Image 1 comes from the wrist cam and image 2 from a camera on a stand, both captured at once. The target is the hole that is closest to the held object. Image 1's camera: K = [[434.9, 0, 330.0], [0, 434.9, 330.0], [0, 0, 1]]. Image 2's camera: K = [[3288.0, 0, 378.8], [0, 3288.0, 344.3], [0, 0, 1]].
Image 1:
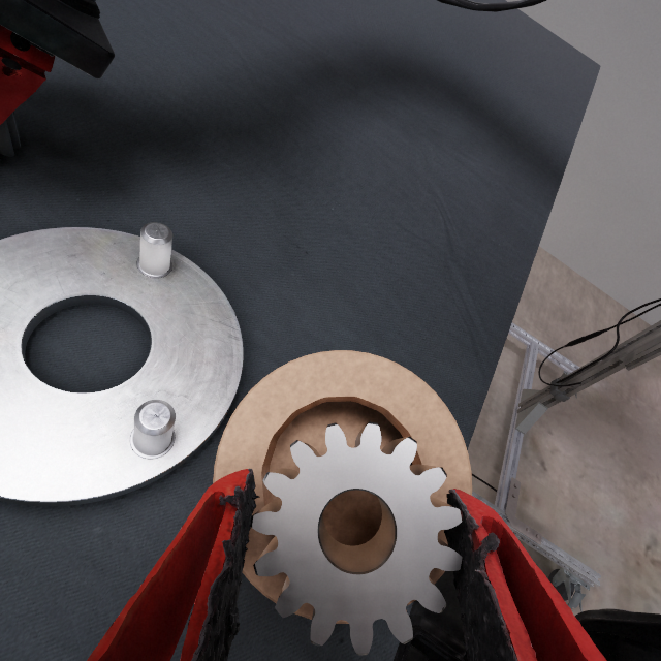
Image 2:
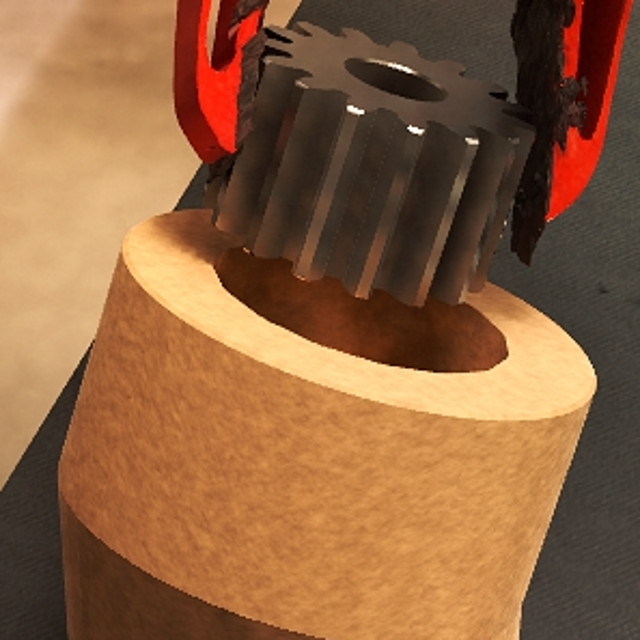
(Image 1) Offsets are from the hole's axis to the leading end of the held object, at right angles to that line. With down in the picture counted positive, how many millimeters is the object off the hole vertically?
8.2 mm
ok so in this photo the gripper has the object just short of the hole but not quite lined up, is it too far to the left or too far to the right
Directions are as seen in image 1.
too far to the right
